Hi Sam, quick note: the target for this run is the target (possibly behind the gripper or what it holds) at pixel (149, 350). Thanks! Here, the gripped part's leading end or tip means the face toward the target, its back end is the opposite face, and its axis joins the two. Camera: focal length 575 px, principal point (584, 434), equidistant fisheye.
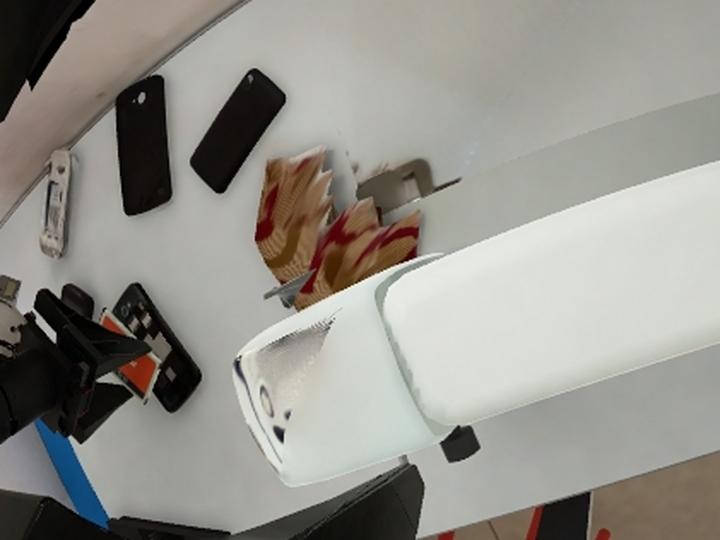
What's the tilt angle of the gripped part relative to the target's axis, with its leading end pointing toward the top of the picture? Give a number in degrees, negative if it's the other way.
4
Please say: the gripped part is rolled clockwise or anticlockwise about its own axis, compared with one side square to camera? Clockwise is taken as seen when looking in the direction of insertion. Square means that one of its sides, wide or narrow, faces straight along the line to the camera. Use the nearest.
Anticlockwise
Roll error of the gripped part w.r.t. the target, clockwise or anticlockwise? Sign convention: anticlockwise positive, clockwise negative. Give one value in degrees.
11
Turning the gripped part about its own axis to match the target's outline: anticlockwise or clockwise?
Clockwise
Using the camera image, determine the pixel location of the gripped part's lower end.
(125, 355)
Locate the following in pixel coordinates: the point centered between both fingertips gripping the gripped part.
(133, 364)
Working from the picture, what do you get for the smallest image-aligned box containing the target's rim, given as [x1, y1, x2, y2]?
[116, 299, 185, 400]
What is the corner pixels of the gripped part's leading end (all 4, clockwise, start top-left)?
(105, 307), (163, 362), (146, 403), (91, 350)
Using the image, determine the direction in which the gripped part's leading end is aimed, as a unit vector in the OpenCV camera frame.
[0.00, -0.44, 0.90]
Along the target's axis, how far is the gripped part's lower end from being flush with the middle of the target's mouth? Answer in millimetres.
34 mm
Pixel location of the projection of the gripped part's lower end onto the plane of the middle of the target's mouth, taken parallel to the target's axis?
(148, 346)
